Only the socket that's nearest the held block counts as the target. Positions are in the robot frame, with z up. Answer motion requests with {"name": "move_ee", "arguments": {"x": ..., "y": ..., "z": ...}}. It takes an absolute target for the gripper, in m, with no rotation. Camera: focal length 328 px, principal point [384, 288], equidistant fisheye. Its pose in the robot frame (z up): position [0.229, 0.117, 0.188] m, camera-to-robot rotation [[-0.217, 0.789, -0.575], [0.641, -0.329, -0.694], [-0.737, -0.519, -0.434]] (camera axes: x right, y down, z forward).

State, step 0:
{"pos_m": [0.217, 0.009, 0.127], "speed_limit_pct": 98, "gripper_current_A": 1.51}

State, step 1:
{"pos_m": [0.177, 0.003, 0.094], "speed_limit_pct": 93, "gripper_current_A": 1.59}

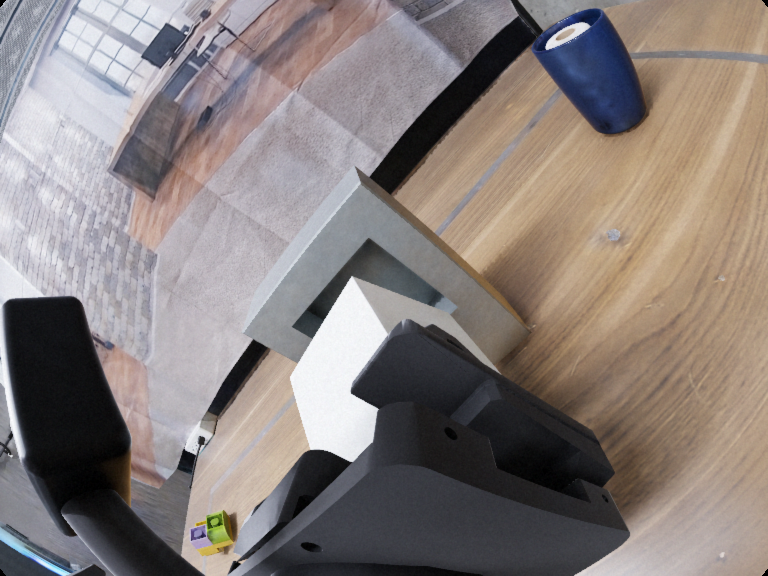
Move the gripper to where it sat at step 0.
{"name": "move_ee", "arguments": {"x": 0.217, "y": 0.009, "z": 0.127}}

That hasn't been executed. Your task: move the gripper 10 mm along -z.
{"name": "move_ee", "arguments": {"x": 0.177, "y": 0.003, "z": 0.084}}
